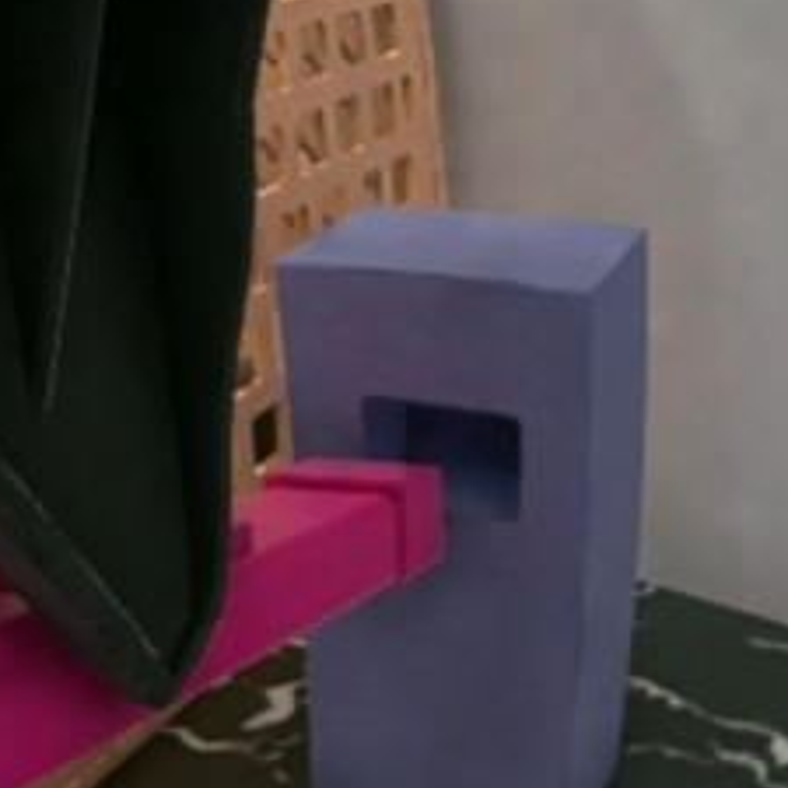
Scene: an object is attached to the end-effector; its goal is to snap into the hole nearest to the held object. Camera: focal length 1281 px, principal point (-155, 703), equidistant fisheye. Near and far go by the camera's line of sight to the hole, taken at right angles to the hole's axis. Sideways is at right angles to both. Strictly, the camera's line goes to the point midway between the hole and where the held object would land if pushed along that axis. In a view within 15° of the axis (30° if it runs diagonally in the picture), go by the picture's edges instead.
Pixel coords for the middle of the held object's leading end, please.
(375, 507)
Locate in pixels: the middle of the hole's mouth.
(440, 458)
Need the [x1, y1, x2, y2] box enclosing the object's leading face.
[307, 456, 445, 561]
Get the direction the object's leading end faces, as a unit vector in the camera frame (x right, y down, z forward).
[0.74, -0.31, 0.59]
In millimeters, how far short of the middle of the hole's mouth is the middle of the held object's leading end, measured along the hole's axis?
8.6 mm
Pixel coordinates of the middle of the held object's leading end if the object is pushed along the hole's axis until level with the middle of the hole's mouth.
(396, 485)
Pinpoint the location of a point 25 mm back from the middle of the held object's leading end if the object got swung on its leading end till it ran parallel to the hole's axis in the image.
(305, 579)
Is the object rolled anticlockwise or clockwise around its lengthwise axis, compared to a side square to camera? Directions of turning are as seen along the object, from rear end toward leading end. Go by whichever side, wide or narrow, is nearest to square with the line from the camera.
Clockwise
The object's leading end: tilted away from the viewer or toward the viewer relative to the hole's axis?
Away
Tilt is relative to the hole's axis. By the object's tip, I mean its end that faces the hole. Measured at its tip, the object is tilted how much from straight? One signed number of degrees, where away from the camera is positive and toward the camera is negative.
+9°
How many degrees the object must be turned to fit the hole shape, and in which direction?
6° clockwise
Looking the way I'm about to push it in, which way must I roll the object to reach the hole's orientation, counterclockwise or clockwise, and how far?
Clockwise, 6°.
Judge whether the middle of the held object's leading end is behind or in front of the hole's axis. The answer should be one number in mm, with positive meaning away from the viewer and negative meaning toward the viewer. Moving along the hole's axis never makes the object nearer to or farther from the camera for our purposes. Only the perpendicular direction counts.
10.0
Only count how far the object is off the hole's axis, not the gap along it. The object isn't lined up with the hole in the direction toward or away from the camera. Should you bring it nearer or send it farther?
Nearer
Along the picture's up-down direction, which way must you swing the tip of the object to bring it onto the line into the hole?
Upward
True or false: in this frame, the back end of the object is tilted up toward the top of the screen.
True
